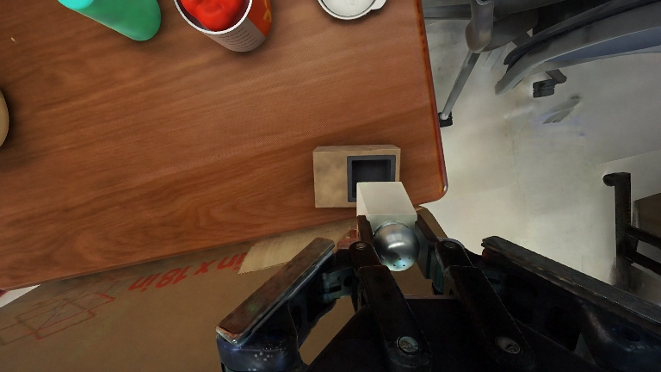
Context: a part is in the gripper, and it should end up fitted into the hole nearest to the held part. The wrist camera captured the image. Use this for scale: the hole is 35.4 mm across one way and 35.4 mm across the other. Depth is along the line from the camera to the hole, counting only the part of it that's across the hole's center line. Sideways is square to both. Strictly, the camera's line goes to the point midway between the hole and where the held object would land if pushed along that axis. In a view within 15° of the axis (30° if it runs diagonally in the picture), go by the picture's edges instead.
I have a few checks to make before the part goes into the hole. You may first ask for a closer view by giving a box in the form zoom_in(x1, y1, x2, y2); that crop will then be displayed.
zoom_in(300, 140, 450, 290)
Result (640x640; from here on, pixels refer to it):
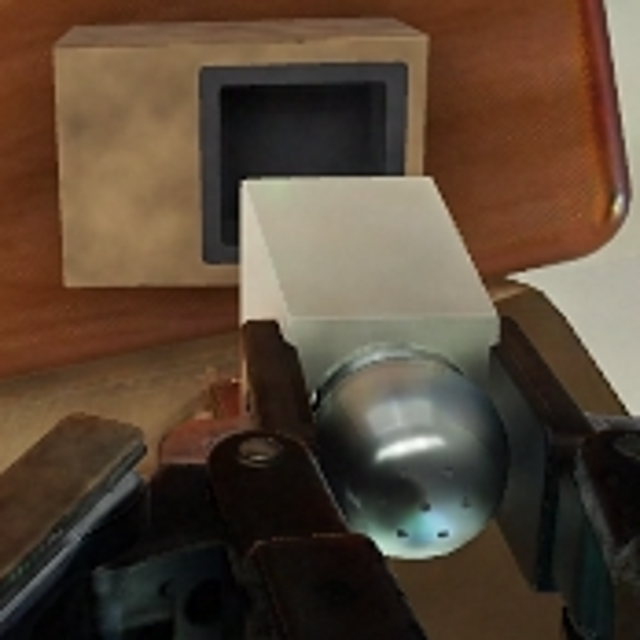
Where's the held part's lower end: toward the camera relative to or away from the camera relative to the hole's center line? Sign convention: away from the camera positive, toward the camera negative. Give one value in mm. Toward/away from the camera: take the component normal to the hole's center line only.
11.5
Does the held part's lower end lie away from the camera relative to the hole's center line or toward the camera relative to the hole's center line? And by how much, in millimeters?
away, 11.5 mm
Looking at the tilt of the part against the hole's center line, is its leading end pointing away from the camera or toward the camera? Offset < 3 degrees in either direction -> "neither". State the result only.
toward
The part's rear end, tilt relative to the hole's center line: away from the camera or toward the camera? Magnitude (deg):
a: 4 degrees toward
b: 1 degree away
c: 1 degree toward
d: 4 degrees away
d
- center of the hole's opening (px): [302, 165]
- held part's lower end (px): [333, 264]
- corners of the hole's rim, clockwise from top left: [219, 85], [387, 81], [383, 243], [221, 245]
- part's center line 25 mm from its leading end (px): [354, 319]
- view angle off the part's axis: 23 degrees
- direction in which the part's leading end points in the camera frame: [0.04, -0.30, 0.95]
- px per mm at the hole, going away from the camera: 4.5
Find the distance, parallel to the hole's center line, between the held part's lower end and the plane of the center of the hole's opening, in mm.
Can't tell exactly from nearly end-on: probably 21 to 46 mm. A look from the side would help.
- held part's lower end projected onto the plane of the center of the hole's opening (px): [313, 216]
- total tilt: 4 degrees
